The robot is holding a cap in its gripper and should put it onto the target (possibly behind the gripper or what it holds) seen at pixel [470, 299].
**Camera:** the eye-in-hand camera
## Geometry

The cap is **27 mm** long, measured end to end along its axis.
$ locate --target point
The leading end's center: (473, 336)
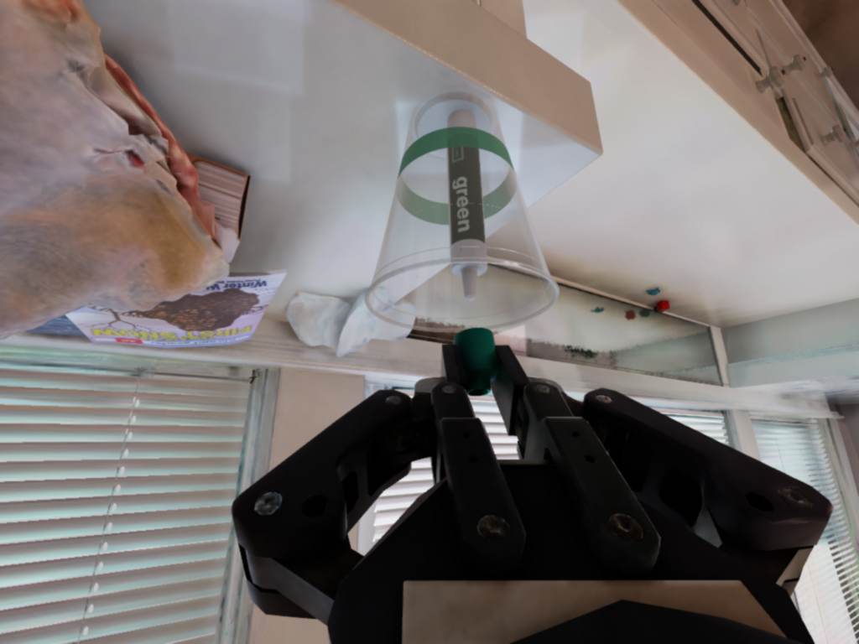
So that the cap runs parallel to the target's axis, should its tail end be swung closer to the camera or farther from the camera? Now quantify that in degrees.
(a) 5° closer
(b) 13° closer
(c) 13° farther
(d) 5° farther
c
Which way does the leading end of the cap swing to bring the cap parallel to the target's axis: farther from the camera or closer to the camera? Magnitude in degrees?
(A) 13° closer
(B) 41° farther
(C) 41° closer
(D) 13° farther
A
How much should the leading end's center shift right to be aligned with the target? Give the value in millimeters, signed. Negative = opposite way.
-0.3
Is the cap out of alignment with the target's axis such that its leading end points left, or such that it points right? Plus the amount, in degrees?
2° left
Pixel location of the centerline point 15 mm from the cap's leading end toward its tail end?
(475, 366)
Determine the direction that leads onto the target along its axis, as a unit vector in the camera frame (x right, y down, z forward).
[-0.01, -0.95, 0.32]
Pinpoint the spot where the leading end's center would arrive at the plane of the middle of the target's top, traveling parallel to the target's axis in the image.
(471, 299)
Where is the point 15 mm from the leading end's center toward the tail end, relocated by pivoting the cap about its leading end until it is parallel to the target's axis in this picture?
(474, 368)
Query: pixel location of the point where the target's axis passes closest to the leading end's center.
(472, 336)
